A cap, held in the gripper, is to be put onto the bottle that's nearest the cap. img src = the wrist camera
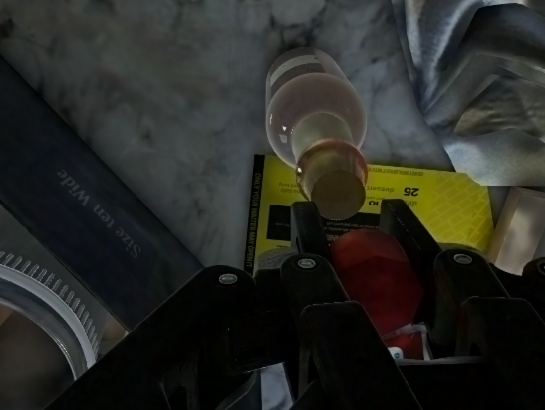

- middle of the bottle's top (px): x=338, y=195
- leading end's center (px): x=363, y=267
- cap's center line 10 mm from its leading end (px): x=372, y=288
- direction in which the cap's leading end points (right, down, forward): [-0.05, -0.32, 0.95]
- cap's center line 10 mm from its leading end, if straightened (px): x=369, y=288
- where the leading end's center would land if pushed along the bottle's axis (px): x=345, y=213
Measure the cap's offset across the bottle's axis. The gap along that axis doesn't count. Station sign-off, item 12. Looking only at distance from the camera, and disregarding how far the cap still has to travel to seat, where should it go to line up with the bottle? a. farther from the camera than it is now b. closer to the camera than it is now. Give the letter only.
b
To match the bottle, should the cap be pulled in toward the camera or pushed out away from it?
Pulled in
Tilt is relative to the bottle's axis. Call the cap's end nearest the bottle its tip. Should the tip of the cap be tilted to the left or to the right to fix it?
The tip should be tilted to the right.
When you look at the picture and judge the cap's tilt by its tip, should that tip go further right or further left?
The tip should go further right.
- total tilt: 3.6°
